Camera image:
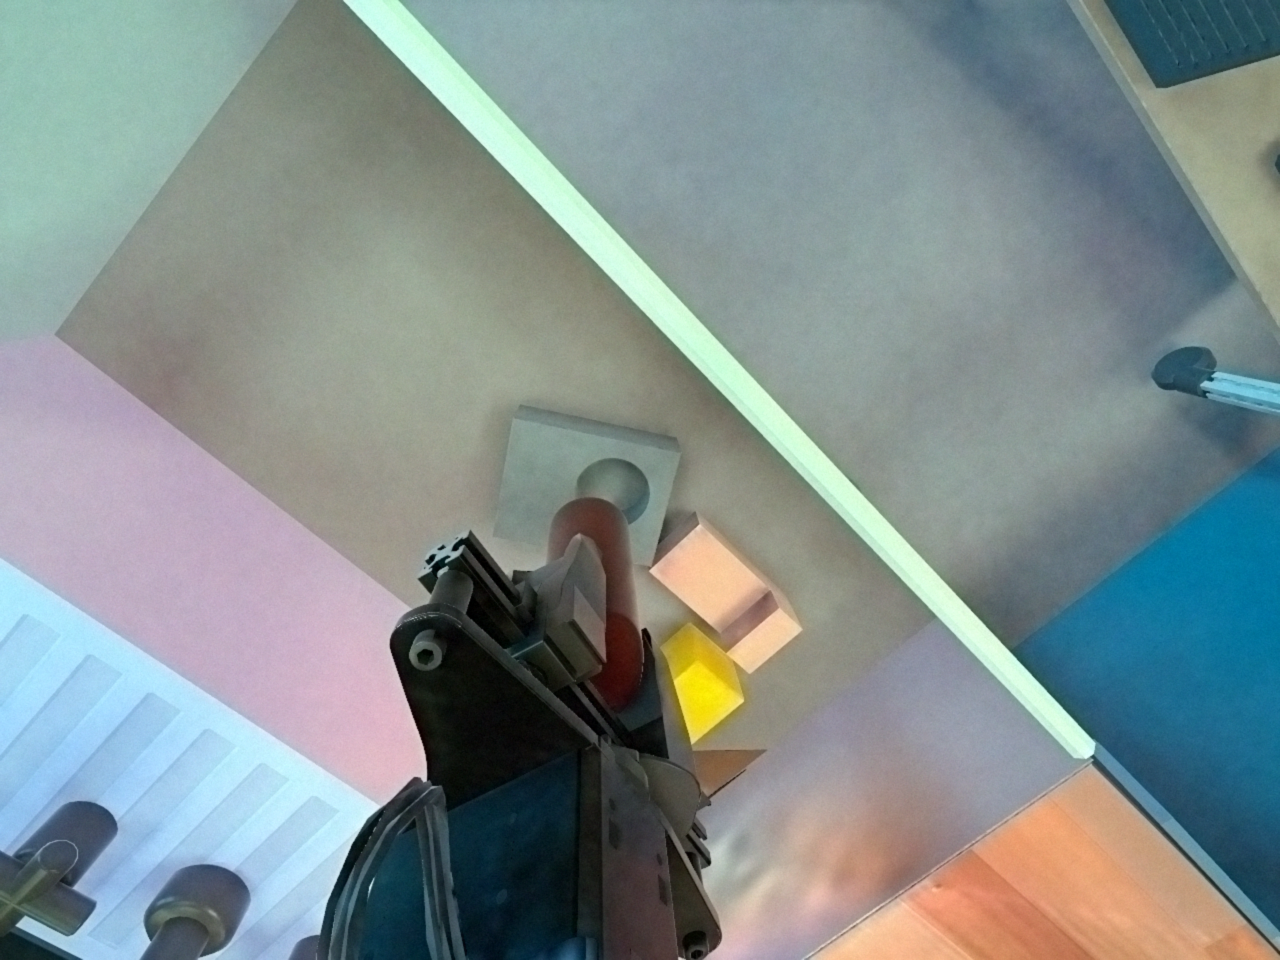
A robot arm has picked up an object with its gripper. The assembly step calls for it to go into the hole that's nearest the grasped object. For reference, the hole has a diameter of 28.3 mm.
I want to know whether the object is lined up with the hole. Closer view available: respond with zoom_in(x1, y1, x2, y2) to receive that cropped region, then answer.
zoom_in(520, 420, 700, 600)
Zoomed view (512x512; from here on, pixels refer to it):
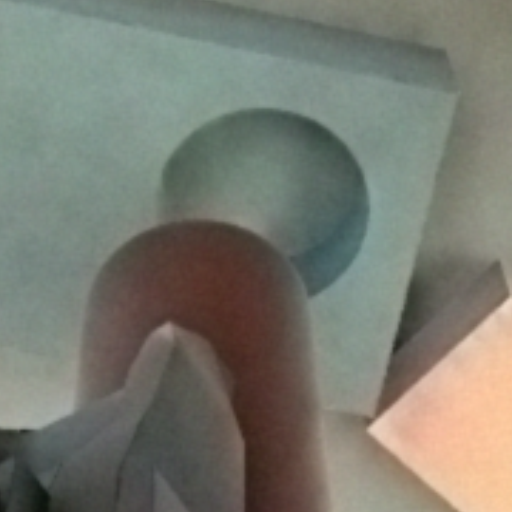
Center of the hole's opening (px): (262, 210)
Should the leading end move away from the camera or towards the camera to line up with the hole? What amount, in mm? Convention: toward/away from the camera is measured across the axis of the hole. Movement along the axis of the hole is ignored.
Towards, 4.1 mm
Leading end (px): (197, 318)
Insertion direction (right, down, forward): [-0.05, -0.33, 0.94]
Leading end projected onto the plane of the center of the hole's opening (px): (203, 237)
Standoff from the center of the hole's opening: 26.4 mm
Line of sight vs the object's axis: 28°
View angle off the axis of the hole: 21°
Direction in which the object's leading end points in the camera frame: [-0.07, -0.40, 0.92]
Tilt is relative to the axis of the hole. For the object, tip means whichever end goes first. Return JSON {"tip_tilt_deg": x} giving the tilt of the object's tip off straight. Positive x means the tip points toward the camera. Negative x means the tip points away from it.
{"tip_tilt_deg": 4}
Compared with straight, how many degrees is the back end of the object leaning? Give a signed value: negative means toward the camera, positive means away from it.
+4°
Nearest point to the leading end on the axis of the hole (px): (263, 288)
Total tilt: 4°
